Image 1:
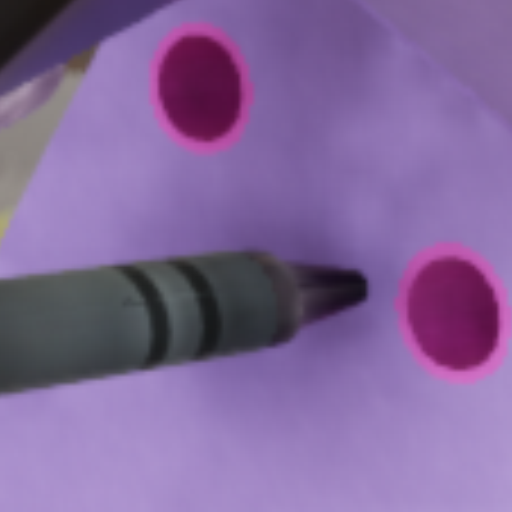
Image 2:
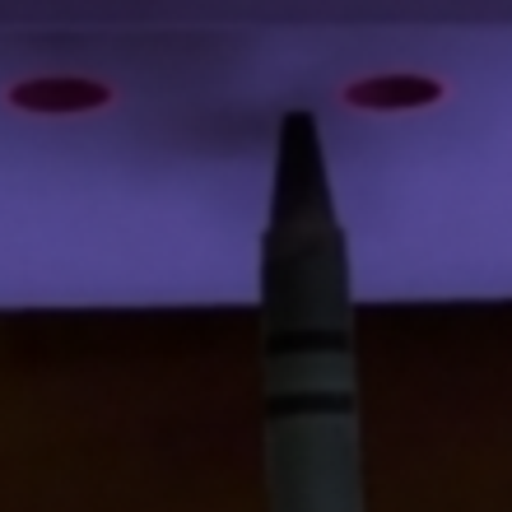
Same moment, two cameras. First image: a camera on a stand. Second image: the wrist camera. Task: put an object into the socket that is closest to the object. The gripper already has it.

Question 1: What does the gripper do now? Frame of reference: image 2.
Shift the object 0.0089 m to the right and 0.0021 m nearer to the camera. Then guide it straight in.
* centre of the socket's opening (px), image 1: [453, 315]
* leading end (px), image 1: [359, 285]
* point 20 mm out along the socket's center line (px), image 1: [295, 340]
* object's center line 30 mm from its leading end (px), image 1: [103, 327]
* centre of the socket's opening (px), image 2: [393, 93]
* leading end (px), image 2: [297, 109]
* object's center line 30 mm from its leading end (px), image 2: [312, 427]
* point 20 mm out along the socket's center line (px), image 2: [408, 302]
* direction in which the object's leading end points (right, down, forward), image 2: [-0.05, -0.96, 0.27]
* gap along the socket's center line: 0.0002 m
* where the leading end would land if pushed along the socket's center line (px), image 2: [297, 107]
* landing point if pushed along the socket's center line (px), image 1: [360, 285]
